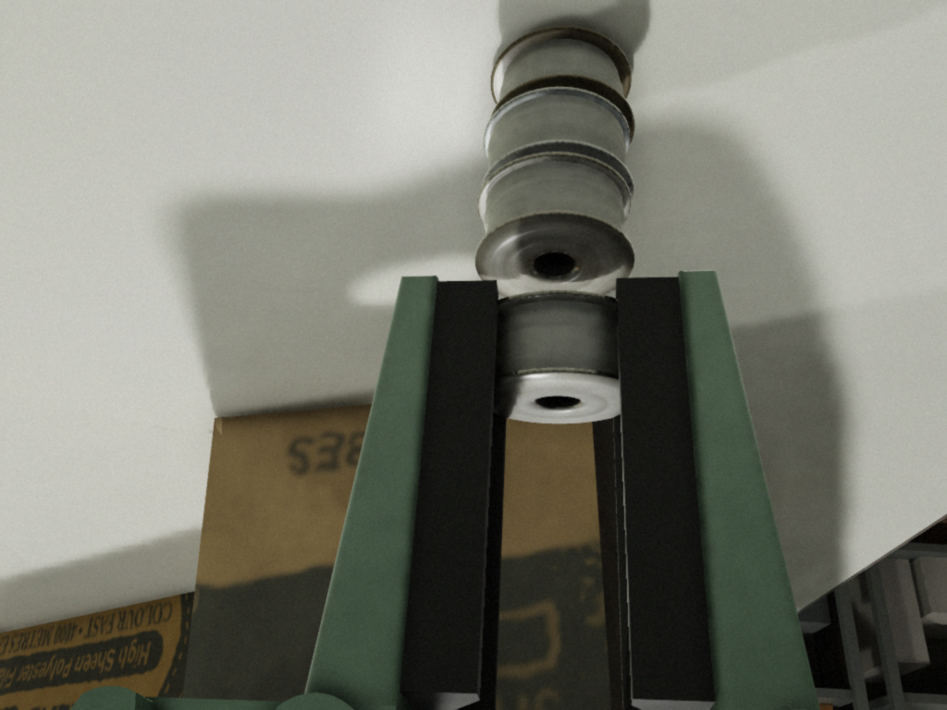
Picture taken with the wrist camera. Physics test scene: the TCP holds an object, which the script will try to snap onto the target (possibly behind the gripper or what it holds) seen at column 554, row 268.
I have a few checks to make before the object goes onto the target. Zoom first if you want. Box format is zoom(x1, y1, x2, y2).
zoom(440, 170, 720, 450)
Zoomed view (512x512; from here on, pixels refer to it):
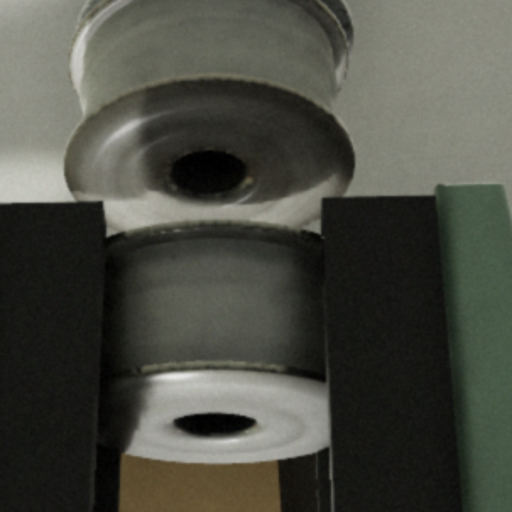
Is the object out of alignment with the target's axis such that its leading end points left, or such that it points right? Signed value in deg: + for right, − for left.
0.5
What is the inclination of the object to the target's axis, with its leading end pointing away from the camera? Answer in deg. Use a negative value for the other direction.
-10.2
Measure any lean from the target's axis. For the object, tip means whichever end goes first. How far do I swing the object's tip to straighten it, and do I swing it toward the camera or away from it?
10.2°, away from the camera
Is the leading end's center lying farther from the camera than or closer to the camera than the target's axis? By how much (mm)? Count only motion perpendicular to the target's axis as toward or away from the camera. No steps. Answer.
Closer, 0.6 mm
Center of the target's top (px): [208, 178]
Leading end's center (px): [214, 272]
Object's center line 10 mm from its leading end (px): [215, 403]
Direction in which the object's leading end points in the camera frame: [0.03, -0.94, 0.34]
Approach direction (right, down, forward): [0.04, -0.86, 0.50]
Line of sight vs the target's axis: 54.3 deg
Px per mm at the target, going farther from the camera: 7.8
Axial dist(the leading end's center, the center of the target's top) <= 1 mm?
No
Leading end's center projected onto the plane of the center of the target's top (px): [213, 174]
